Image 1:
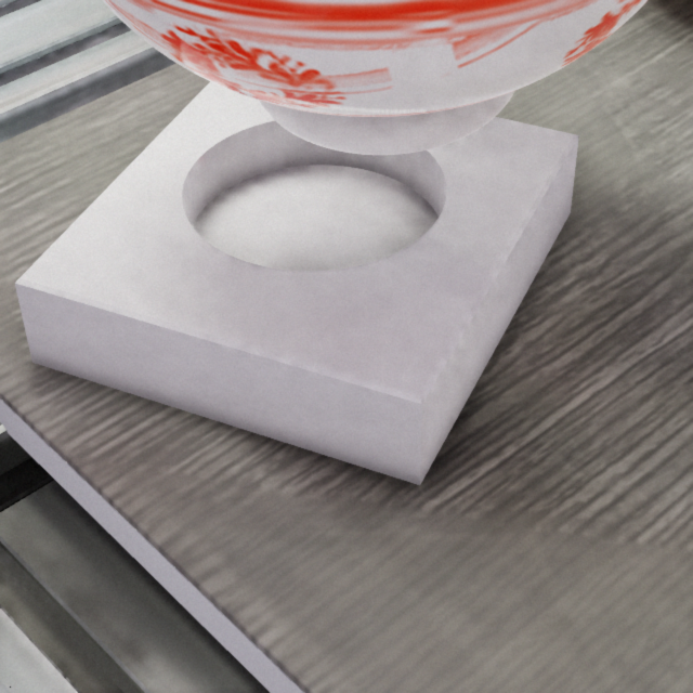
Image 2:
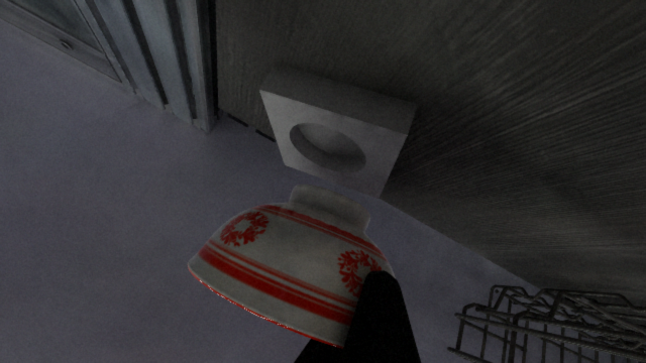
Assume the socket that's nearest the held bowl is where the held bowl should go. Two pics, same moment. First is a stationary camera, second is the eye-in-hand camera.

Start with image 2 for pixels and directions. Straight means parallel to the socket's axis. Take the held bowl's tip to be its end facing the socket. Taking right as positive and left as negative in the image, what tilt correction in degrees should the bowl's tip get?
2°
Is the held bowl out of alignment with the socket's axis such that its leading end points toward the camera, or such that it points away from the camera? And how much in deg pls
Toward, 5 deg
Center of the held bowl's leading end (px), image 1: (385, 74)
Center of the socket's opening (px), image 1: (314, 188)
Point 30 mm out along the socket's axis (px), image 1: (309, 57)
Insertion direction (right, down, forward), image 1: [0.02, 0.74, 0.67]
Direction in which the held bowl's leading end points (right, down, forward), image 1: [0.04, 0.68, 0.73]
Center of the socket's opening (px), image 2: (326, 150)
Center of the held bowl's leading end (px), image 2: (332, 201)
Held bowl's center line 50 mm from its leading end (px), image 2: (299, 283)
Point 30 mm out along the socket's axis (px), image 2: (308, 190)
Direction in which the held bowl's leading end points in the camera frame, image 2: [0.37, -0.89, 0.28]
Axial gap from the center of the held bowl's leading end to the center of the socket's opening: 31 mm
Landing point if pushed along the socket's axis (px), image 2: (349, 159)
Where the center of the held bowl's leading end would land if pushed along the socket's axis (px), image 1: (385, 211)
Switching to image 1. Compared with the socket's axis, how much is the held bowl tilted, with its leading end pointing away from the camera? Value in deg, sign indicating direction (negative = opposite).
+5
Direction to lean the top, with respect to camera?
Away from the camera.
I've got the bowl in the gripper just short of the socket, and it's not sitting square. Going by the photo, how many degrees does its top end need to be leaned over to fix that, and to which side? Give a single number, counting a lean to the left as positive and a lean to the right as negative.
-2°
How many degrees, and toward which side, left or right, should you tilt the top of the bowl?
2 degrees, right
